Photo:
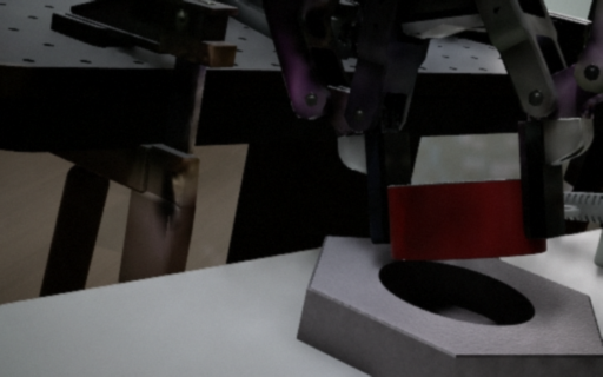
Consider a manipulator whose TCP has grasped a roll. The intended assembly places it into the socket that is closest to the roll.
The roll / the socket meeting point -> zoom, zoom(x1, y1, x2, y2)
zoom(313, 87, 603, 377)
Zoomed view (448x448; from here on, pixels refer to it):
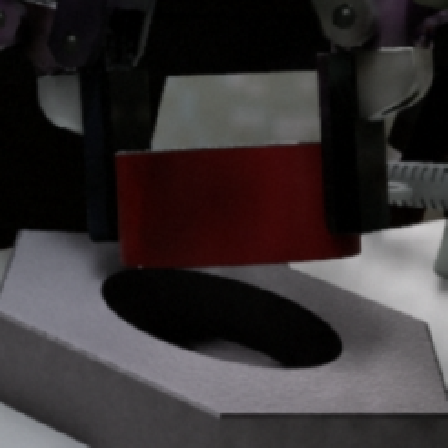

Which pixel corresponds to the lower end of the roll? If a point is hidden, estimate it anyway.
(240, 259)

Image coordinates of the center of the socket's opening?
(221, 315)

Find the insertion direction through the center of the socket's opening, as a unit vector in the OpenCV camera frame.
[-0.19, 0.94, 0.28]

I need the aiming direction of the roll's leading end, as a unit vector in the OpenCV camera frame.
[0.06, 1.00, -0.01]

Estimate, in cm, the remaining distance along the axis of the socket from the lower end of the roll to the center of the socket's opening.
1.3 cm

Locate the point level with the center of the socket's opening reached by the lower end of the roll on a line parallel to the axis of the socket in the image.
(226, 316)

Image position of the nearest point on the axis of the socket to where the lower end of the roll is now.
(235, 259)

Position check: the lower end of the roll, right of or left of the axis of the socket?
right

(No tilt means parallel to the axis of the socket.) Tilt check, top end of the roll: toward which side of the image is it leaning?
Left

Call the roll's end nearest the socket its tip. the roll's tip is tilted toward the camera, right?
yes

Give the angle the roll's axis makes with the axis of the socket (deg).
22.3
